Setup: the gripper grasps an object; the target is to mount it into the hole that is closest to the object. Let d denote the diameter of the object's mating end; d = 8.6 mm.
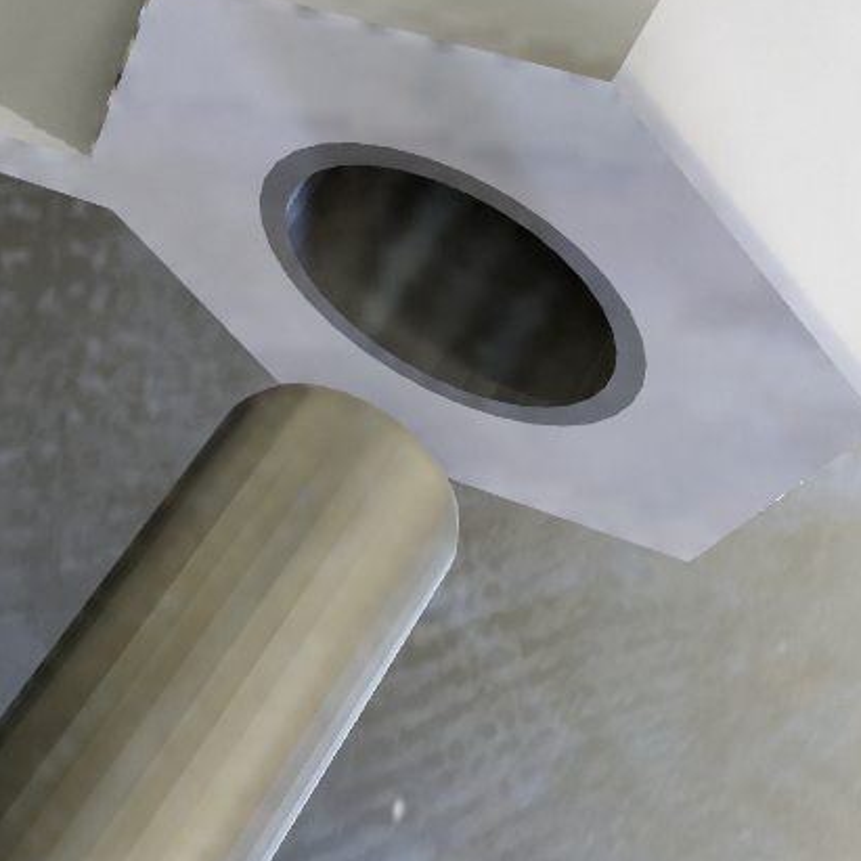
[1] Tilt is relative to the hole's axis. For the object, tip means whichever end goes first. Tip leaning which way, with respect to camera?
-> Away from the camera.
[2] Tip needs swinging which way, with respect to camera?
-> Toward the camera.
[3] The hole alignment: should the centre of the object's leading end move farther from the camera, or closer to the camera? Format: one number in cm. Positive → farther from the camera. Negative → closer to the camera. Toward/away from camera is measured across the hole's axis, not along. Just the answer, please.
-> 0.39
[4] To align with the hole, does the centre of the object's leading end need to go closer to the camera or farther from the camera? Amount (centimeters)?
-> farther, 0.39 cm
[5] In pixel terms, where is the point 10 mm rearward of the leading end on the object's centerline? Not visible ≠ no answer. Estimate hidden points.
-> (196, 698)
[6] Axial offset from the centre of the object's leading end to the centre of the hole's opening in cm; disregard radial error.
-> 0.98 cm
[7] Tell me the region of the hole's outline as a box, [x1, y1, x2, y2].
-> [287, 165, 617, 407]
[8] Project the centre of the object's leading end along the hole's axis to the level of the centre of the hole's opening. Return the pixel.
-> (482, 247)
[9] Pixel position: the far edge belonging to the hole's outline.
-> (405, 362)
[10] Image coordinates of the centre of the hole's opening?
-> (447, 291)
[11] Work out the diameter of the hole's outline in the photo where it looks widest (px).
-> 368 px
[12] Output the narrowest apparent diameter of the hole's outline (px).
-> 177 px
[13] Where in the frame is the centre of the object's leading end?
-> (349, 473)
